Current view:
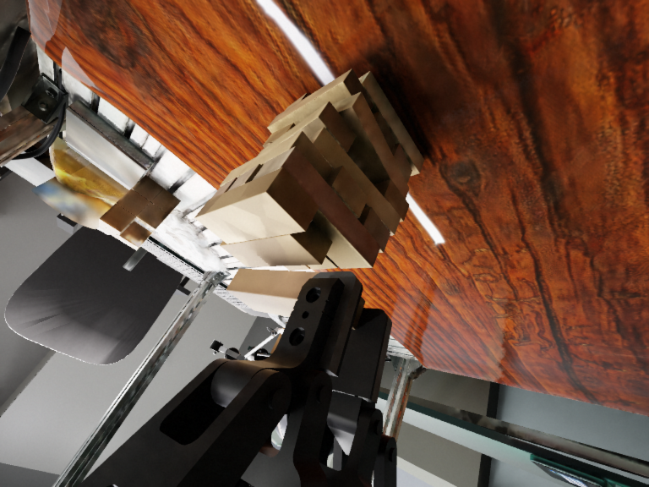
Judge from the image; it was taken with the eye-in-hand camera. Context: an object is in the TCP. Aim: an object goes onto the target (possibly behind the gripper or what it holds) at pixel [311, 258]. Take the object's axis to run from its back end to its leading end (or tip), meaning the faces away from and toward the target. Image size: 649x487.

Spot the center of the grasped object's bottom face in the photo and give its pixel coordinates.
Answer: x=296, y=282

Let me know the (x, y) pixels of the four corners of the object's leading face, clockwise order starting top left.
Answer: x=238, y=268, x=341, y=272, x=366, y=301, x=265, y=289

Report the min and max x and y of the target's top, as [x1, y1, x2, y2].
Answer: [285, 244, 338, 269]

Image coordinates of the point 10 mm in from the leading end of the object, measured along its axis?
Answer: x=287, y=299

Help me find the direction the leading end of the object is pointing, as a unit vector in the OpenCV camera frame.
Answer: [0.37, -0.79, 0.49]

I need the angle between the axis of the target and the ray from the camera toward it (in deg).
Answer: 65.7°

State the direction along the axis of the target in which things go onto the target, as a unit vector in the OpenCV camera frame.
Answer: [0.39, -0.79, 0.47]

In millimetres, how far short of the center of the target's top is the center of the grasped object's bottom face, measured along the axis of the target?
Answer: 24.7 mm

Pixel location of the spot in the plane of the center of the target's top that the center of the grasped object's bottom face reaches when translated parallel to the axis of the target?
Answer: x=314, y=246

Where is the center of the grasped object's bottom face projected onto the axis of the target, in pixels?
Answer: x=294, y=292

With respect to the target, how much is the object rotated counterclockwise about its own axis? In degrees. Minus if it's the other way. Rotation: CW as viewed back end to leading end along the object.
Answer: -4.6

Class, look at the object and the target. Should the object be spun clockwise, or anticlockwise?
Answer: anticlockwise

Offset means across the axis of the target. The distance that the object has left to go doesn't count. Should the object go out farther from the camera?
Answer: Yes

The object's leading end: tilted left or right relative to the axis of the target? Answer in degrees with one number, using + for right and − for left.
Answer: -1.2

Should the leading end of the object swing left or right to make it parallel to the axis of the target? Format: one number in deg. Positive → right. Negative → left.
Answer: 1.2

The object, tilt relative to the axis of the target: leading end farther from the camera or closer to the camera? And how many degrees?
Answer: farther, 1.4°

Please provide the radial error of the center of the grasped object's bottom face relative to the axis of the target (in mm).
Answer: 17.0 mm
